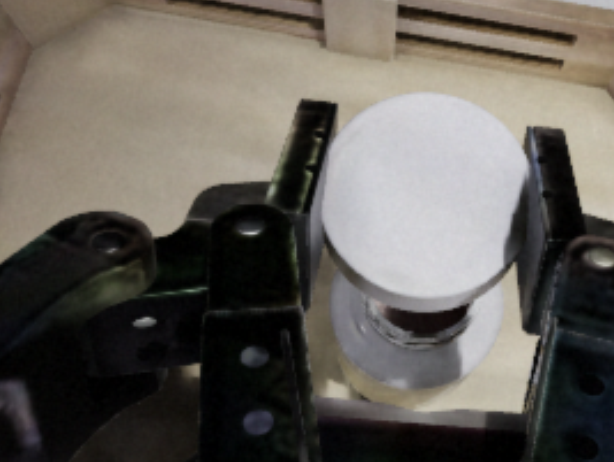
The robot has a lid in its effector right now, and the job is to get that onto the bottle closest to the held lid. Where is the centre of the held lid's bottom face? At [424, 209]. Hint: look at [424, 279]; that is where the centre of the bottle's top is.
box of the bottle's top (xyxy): [363, 222, 483, 340]
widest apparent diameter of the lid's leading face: 207 px
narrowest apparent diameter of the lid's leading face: 195 px
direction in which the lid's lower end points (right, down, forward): [-0.11, 0.31, 0.94]
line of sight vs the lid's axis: 19°
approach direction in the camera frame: [-0.11, 0.34, 0.93]
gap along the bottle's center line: 77.0 mm
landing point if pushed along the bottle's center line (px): [405, 301]
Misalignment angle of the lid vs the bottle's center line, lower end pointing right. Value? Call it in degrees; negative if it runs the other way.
0
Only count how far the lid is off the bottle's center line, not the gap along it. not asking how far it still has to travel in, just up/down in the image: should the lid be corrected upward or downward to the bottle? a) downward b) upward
b
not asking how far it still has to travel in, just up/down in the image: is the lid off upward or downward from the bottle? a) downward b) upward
a
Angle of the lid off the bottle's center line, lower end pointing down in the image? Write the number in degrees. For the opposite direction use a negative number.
-2
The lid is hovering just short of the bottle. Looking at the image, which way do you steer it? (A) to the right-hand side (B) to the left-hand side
A
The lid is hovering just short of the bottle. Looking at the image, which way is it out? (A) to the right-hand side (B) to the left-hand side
B
